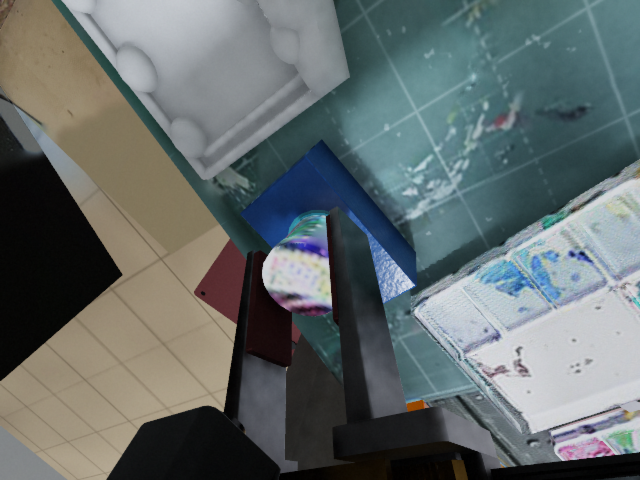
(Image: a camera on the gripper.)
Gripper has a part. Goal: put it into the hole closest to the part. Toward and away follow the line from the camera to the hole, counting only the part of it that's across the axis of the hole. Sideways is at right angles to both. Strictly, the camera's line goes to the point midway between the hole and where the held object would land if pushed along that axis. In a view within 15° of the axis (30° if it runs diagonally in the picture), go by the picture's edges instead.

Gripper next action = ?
Move the part 0.0100 m away from the camera. Then slide it straight in.
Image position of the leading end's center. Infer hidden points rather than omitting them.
[321, 243]
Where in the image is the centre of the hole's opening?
[321, 241]
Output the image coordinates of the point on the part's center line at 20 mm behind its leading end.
[310, 267]
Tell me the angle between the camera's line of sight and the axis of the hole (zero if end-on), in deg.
30.6
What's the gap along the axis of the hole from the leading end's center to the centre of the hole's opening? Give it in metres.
0.0179 m
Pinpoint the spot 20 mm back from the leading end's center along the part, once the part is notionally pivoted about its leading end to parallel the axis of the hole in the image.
[311, 266]
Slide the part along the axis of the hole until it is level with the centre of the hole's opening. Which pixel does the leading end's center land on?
[329, 226]
